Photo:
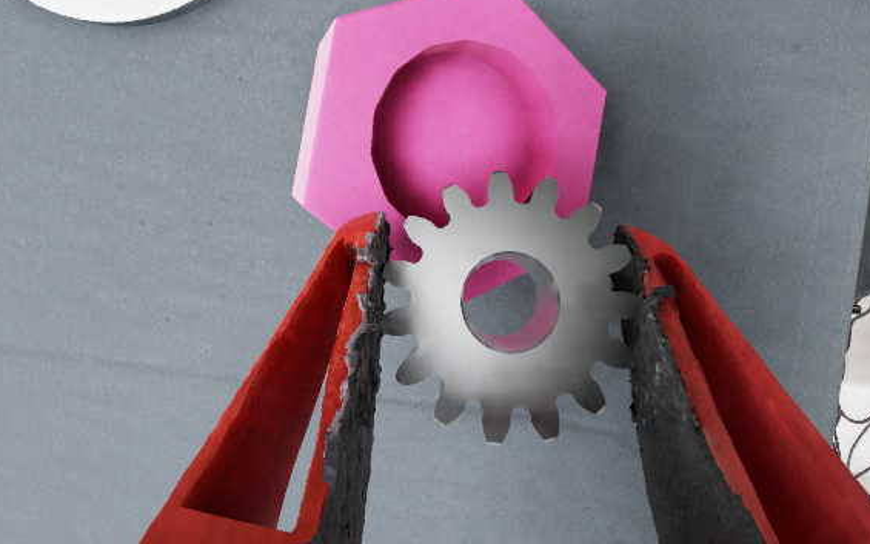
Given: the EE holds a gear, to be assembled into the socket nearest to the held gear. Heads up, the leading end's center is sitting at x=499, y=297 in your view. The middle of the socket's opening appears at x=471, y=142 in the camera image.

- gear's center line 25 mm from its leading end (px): x=510, y=301
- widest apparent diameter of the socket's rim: 203 px
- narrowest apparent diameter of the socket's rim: 187 px
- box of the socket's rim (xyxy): [371, 40, 558, 243]
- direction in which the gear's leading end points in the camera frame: [0.01, 0.20, 0.98]
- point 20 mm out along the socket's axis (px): x=510, y=140
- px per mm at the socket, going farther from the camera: 4.0
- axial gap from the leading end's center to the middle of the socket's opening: 16.4 mm
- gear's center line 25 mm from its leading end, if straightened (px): x=567, y=336
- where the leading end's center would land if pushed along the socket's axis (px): x=469, y=279

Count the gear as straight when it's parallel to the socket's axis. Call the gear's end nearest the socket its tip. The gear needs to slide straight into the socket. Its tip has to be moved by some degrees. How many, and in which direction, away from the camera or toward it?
24.6 degrees, toward the camera.

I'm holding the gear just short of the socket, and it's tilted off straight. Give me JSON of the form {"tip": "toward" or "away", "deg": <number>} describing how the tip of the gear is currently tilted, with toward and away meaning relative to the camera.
{"tip": "away", "deg": 24.6}

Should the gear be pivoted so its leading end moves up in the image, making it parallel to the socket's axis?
yes

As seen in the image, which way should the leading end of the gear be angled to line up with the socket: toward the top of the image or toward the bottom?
top

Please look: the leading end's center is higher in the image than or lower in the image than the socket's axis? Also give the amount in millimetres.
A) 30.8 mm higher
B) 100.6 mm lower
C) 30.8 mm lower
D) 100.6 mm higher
C

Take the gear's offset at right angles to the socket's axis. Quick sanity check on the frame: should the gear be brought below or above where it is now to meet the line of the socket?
Above
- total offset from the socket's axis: 31.9 mm
